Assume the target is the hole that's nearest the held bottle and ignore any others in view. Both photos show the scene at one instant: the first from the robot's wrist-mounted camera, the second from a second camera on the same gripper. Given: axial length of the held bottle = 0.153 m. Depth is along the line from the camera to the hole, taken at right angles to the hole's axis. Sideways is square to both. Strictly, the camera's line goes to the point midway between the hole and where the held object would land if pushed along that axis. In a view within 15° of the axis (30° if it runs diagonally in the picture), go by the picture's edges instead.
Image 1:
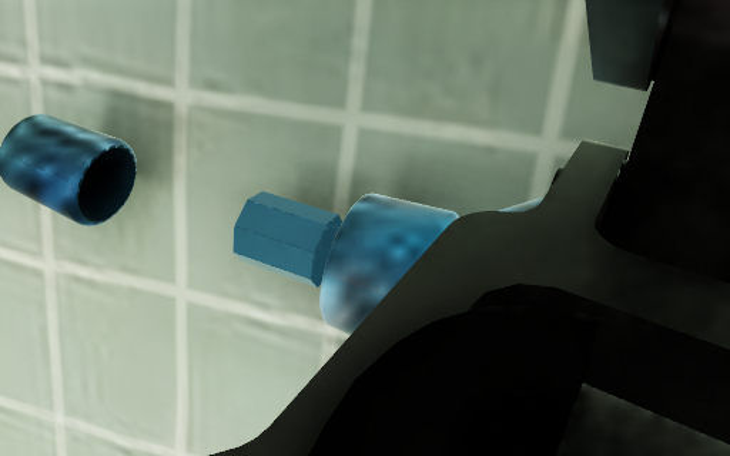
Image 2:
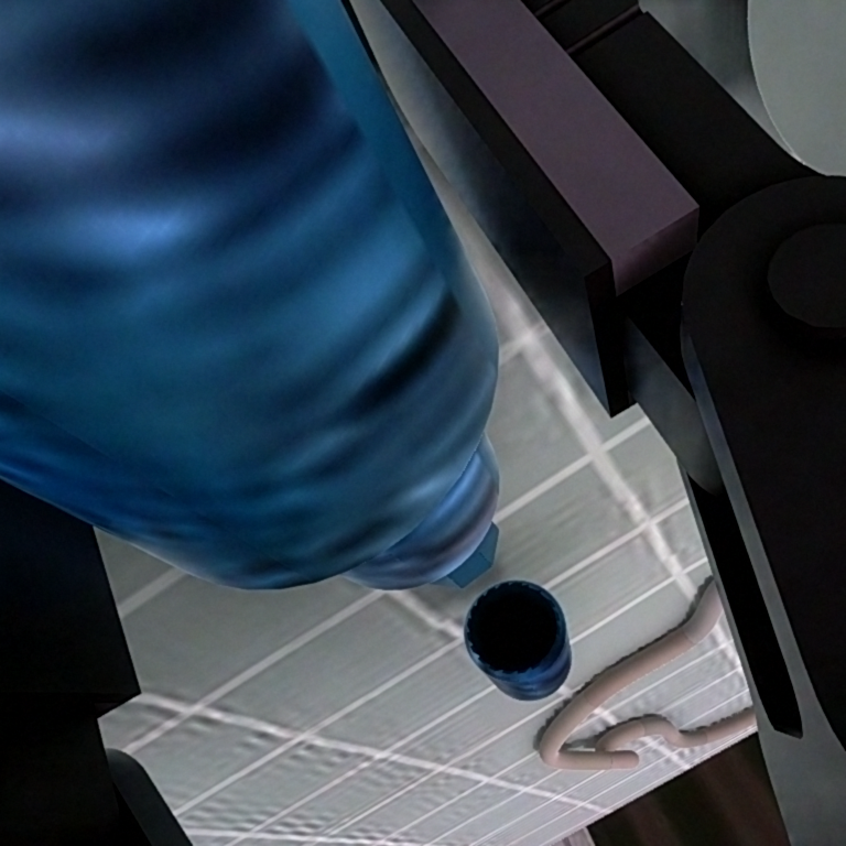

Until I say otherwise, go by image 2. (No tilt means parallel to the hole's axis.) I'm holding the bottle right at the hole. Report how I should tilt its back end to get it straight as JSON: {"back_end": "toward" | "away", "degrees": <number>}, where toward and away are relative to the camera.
{"back_end": "away", "degrees": 4}
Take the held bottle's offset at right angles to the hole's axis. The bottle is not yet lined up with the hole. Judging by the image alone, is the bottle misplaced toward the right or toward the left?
Toward the left
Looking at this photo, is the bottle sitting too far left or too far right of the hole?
It's sitting too far left.
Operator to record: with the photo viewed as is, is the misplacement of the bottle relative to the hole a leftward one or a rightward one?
Leftward
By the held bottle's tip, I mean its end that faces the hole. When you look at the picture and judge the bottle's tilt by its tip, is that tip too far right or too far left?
The tip is too far right.
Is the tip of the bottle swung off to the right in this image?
Yes.
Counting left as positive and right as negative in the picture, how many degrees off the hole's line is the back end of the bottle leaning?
7°
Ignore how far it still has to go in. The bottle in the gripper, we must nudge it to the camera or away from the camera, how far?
To the camera, 4.2 mm.
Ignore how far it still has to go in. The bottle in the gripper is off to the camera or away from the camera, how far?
Away from the camera, 4.2 mm.
